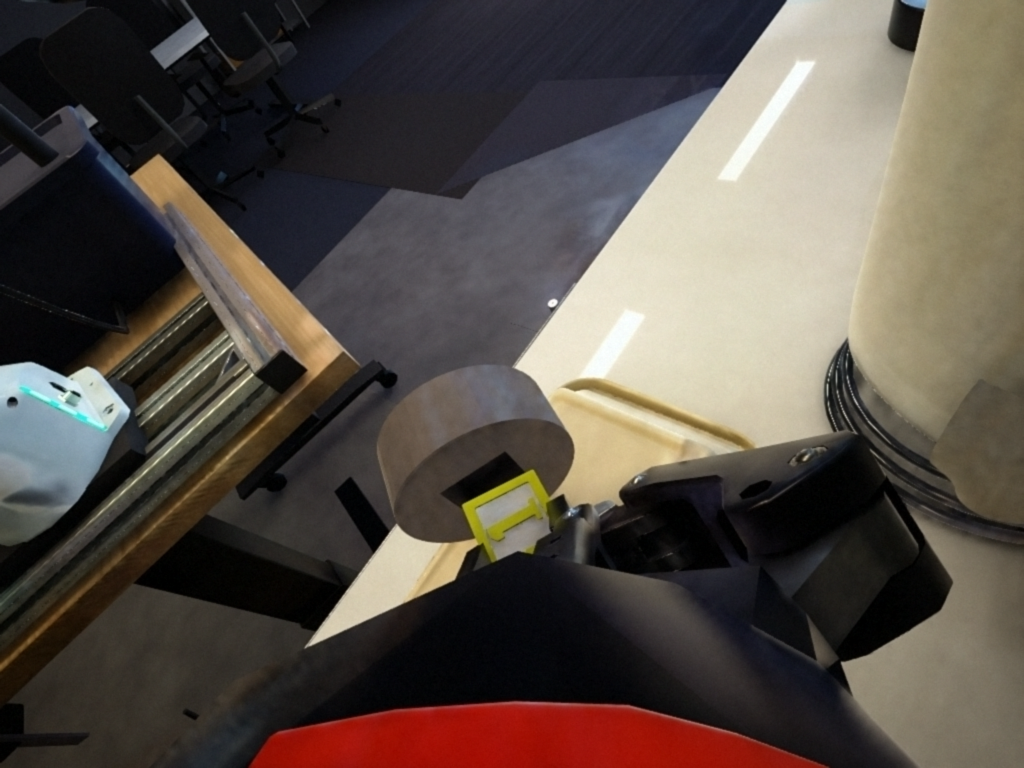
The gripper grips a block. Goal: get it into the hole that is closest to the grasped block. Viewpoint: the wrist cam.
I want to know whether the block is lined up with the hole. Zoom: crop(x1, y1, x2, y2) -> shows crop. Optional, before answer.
crop(370, 410, 580, 620)
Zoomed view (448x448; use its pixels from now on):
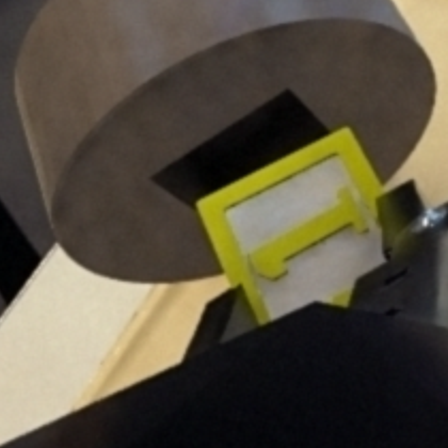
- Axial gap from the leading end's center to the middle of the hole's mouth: 16.0 mm
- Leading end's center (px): (289,200)
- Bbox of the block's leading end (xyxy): [195, 125, 370, 268]
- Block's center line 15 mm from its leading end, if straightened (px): (321,271)
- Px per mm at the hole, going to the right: 5.1

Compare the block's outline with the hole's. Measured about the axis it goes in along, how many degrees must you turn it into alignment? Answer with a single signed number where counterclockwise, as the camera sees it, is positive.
+13 degrees

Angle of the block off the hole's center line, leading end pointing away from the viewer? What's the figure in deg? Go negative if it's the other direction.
-2

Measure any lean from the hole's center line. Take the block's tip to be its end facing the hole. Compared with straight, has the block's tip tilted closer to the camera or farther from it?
Closer to the camera.

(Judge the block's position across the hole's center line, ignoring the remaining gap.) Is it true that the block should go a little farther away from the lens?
Yes

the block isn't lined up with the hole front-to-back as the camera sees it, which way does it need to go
back, away from the camera
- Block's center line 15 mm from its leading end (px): (323,272)
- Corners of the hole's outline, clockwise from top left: (148,178), (288,88), (352,154), (227,233)
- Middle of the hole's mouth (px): (255,165)
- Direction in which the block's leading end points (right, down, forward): [-0.41, -0.67, 0.62]
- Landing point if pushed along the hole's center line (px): (257,132)

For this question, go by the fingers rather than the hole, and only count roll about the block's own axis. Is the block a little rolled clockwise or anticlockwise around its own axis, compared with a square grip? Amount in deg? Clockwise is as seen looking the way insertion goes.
10 deg clockwise

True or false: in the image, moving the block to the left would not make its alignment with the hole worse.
True

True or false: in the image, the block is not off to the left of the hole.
True
